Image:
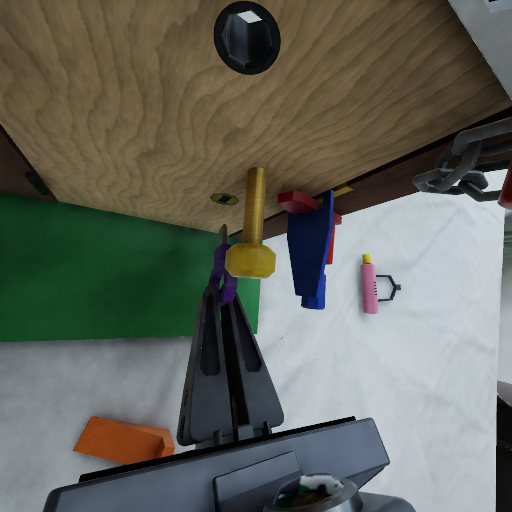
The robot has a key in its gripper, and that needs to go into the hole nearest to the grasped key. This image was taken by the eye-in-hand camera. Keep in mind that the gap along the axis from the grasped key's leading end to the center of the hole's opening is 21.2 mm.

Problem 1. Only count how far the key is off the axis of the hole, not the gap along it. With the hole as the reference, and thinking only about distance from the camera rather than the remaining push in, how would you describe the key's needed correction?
Further from the camera

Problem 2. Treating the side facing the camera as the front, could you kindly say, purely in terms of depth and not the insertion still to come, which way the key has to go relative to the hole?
Toward the back

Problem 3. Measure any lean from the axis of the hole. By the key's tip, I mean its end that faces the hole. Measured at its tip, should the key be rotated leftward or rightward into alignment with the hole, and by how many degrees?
Rightward, 4°

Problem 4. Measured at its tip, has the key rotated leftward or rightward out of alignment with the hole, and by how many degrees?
Leftward, 4°

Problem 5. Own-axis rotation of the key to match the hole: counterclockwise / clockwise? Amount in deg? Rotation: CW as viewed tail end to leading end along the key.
Hard to tell from this view: somewhere between 16° clockwise and 18° counterclockwise. A closer look or another angle would help.

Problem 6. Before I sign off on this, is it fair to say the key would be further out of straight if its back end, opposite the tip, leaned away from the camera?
No

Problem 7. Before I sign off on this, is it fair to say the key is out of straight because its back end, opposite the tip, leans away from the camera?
No

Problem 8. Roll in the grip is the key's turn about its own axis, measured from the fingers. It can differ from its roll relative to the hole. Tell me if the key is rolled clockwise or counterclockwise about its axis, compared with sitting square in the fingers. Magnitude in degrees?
Unclear from this view: somewhere between 28° clockwise and 5° counterclockwise. A closer look or another angle would help.
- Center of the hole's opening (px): [224, 199]
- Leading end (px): [222, 226]
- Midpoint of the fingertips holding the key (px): [217, 288]
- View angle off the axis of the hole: 68°
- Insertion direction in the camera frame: [0.08, -0.99, 0.15]
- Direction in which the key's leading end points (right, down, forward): [-0.03, -0.93, 0.36]
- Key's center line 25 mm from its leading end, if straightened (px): [218, 264]
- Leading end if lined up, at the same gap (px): [221, 228]
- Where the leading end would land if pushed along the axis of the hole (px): [226, 195]
